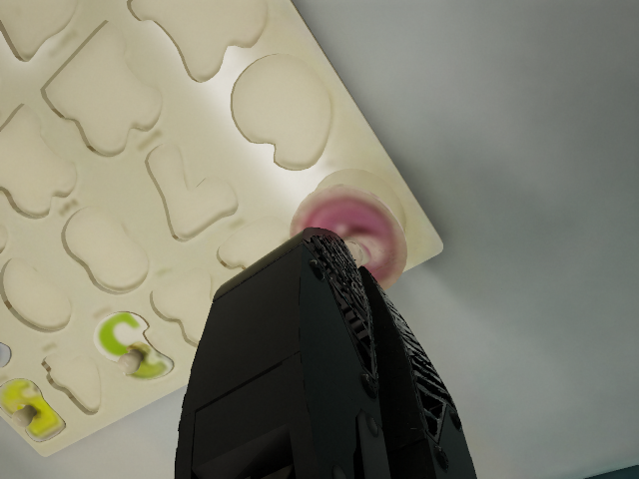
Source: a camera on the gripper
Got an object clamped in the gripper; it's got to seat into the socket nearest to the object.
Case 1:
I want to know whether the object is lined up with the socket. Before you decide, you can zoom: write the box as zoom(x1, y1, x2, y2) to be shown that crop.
zoom(280, 50, 540, 310)
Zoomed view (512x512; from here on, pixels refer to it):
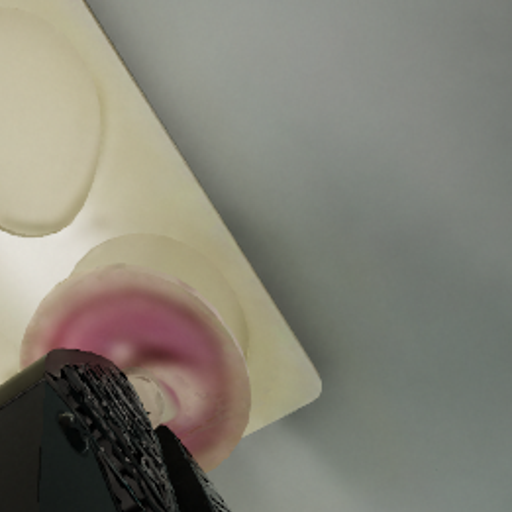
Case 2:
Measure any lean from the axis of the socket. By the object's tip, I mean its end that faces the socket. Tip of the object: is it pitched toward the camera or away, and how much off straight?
Toward, 4°
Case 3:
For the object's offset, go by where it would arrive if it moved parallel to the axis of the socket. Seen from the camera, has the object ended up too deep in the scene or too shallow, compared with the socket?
Too shallow
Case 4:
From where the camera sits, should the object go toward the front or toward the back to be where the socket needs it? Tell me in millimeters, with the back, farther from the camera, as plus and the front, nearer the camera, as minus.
+3.7 mm
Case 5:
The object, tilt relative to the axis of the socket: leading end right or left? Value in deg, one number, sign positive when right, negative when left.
-2
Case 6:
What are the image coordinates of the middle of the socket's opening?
(153, 332)
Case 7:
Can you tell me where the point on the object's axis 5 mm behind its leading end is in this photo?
(136, 387)
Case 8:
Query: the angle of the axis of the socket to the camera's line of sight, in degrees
19
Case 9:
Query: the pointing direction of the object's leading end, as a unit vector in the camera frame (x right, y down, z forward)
[0.15, -0.44, 0.89]
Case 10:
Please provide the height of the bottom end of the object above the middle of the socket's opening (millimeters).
35.2
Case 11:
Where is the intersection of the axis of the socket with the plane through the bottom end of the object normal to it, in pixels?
(136, 393)
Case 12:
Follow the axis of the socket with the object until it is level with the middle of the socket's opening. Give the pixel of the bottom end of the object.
(154, 316)
